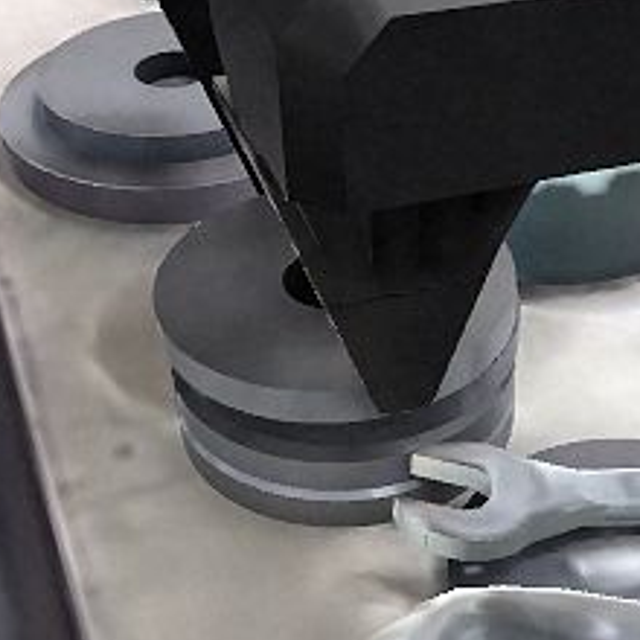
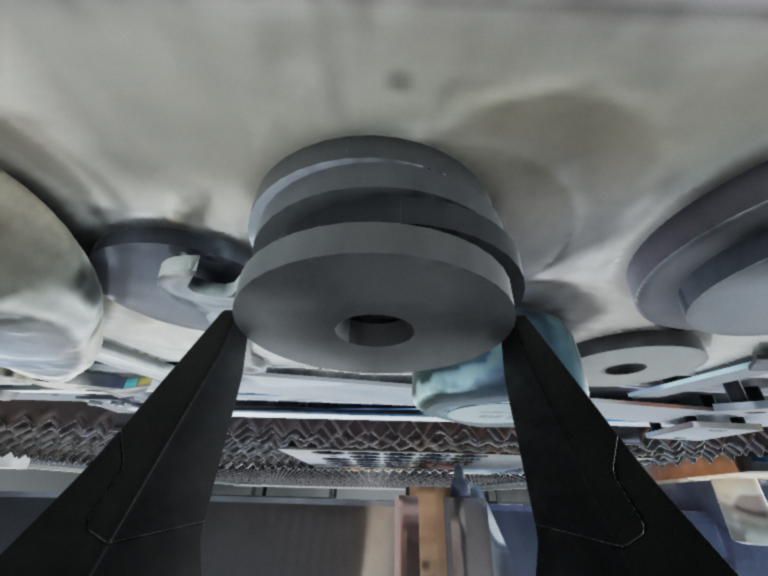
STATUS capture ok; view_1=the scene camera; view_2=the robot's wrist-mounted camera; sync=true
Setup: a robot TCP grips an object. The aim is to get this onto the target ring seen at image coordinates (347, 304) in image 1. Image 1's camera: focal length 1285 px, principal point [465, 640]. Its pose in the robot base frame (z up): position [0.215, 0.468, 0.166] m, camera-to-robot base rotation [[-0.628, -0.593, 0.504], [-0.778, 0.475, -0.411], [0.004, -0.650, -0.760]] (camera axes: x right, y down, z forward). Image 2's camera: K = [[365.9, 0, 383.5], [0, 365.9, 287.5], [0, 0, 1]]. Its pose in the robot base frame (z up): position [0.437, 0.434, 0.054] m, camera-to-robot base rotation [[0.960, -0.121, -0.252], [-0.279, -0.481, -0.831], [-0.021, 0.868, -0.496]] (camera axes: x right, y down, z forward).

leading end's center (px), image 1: [338, 308]
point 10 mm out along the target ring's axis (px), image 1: [343, 263]
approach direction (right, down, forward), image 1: [0.00, 0.65, 0.76]
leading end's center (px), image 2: [375, 307]
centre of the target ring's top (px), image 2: [393, 303]
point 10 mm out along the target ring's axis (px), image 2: [393, 335]
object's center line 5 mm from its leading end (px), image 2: [375, 323]
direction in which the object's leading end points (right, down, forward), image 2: [0.01, -0.86, 0.51]
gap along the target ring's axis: 3 mm
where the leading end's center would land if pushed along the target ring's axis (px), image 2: [375, 297]
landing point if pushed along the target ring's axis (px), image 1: [339, 321]

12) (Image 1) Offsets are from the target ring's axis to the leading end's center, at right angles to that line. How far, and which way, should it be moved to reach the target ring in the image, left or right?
2 mm right

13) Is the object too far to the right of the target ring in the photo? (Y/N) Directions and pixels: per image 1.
N

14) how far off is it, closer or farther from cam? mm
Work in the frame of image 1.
closer, 6 mm

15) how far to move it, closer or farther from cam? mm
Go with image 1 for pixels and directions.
farther, 6 mm

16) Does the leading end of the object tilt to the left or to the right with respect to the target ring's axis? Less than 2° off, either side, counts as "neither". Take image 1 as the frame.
neither

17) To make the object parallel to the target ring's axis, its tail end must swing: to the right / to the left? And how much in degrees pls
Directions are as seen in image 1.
1° right

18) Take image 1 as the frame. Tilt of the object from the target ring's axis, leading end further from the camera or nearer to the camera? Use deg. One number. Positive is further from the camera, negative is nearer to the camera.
0
